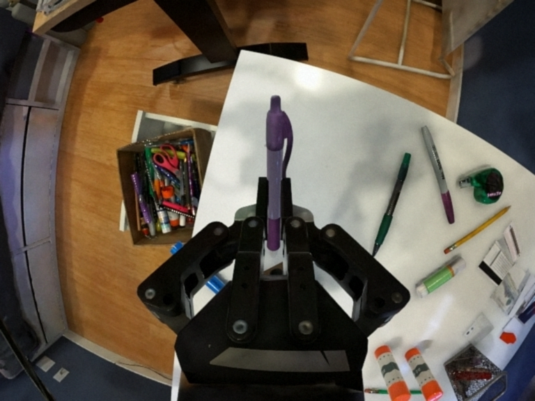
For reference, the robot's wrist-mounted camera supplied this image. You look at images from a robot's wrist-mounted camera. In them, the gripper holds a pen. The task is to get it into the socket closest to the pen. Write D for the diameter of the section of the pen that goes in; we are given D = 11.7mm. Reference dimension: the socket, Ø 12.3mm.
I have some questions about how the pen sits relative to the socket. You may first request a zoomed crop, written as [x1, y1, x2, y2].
[230, 200, 330, 300]
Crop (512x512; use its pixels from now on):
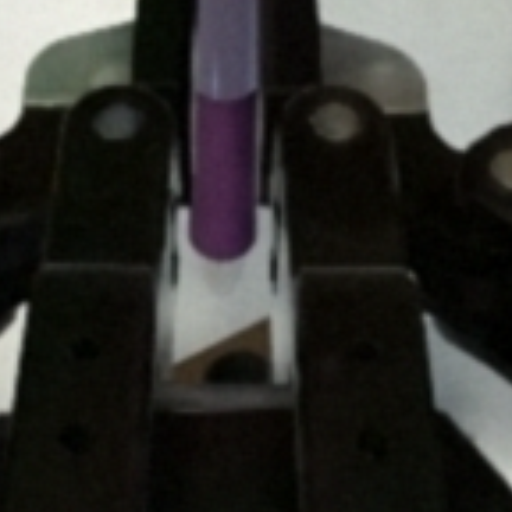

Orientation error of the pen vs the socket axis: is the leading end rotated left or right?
left

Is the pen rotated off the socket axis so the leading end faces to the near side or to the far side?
far side

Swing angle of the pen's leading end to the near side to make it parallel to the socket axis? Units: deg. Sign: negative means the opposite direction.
8
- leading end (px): [221, 288]
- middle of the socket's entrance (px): [238, 376]
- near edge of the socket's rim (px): [242, 401]
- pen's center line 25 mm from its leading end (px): [223, 198]
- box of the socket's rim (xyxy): [207, 352, 270, 401]
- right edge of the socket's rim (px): [270, 371]
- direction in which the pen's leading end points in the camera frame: [0.01, 0.75, 0.67]
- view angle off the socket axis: 39°
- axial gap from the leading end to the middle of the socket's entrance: 28 mm
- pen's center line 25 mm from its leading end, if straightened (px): [206, 185]
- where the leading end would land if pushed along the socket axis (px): [235, 387]
